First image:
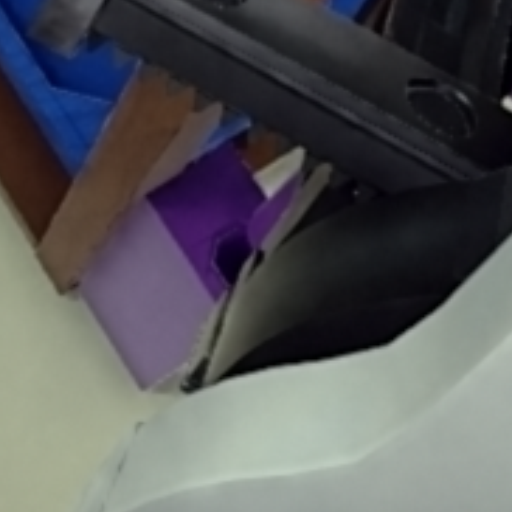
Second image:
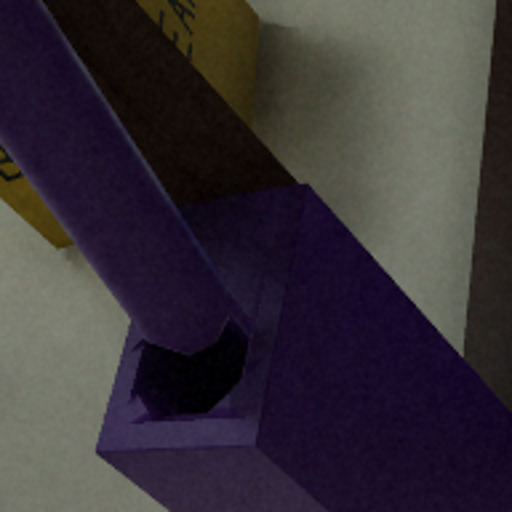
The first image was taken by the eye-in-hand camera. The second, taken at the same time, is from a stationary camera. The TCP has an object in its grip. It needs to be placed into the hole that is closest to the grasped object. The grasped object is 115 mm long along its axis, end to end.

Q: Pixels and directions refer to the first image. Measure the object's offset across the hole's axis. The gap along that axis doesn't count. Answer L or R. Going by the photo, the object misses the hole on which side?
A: R
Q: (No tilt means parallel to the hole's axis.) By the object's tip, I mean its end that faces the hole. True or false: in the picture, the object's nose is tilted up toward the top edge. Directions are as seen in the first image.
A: False
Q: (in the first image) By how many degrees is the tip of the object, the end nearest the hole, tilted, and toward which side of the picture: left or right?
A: 6.2° to the left
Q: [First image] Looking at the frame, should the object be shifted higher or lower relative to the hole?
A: Lower
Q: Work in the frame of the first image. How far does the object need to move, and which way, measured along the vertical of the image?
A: 2.4 mm toward the bottom
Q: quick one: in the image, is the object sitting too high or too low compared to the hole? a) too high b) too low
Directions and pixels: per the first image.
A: a
